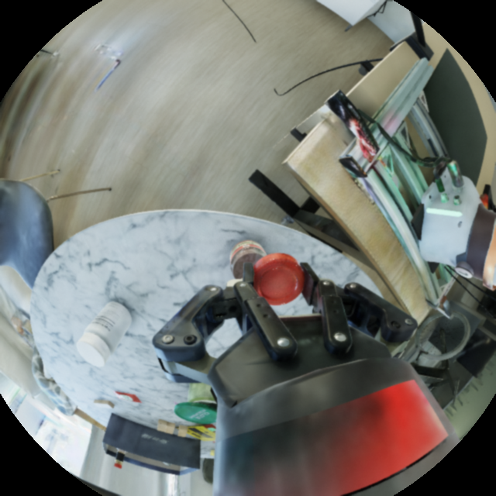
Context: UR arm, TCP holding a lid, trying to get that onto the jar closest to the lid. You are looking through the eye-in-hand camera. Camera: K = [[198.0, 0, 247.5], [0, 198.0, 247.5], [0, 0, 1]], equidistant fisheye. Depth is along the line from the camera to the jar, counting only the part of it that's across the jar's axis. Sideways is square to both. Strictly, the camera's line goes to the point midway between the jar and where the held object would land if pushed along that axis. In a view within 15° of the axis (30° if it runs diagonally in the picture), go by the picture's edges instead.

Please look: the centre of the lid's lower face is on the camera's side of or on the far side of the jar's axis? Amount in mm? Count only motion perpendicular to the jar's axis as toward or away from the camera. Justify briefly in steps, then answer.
Leading end at [276, 276], jar at [251, 271]
Gap along the axis ≈ 44.7 mm
Pushed straight on, it lands at [266, 258]
Its miss has a component of 5.2 px towards the camera
Scale that way ≈ 0.87 px/mm
Offset = 5.2 / 0.87 = 6.0 mm
Answer: 6.0 mm to the camera's side
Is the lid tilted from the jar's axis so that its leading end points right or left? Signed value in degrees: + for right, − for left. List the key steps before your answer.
Leading end at [276, 276]
10 mm back along its center line: [278, 282]
If it were straight, that would be at [279, 281]
The difference has a component of 1.8 px left
At about 1.25 px/mm, that's 1.8 / 1.25 = 1.4 mm
Its rear end leans asin(1.4 / 10) = 8° that way, so its leading end points right
Answer: 8
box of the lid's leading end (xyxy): [250, 252, 301, 297]
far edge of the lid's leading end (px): [284, 295]
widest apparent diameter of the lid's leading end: 52 px
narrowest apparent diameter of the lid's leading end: 44 px
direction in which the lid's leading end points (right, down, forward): [0.00, -0.38, 0.92]
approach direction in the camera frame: [-0.11, -0.28, 0.95]
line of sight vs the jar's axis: 24°
